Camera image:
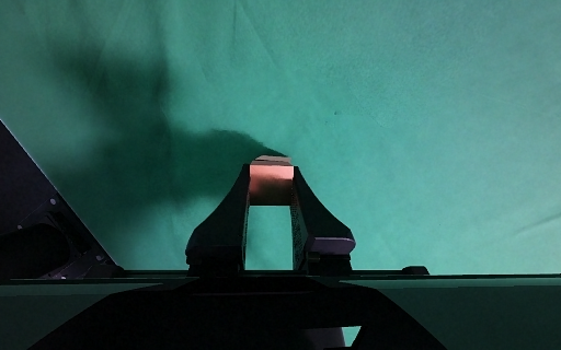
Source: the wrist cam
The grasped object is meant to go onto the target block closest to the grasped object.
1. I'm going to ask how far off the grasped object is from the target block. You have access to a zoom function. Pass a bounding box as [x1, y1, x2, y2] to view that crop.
[200, 120, 310, 230]
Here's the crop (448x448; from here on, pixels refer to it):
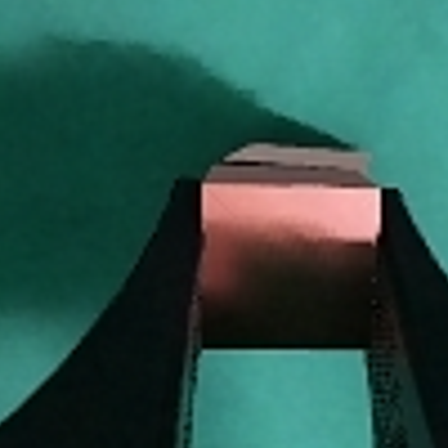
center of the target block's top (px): (286,230)
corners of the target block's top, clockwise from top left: (219,158), (360,168), (351,301), (216,288)
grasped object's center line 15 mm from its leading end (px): (286,251)
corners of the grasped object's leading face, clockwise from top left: (211,164), (357,168), (350,302), (210,300)
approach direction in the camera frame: [0.13, -0.22, 0.97]
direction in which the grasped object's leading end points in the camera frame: [-0.10, -0.19, 0.98]
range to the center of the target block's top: 15.6 cm
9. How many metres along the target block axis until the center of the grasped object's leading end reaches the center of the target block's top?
Unclear from this far: probably 0.000 to 0.007 m. A closer look would settle it.
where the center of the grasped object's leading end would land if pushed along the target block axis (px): (286,230)
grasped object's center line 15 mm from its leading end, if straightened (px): (268,253)
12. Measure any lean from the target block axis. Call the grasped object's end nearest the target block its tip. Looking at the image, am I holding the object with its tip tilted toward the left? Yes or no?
Yes
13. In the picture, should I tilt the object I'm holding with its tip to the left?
No
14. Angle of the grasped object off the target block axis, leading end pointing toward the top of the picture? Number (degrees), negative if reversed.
-2
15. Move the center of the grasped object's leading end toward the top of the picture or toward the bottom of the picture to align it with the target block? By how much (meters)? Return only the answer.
0.000 m
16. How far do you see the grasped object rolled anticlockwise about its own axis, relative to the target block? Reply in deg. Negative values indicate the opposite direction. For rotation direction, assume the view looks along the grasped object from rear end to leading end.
1
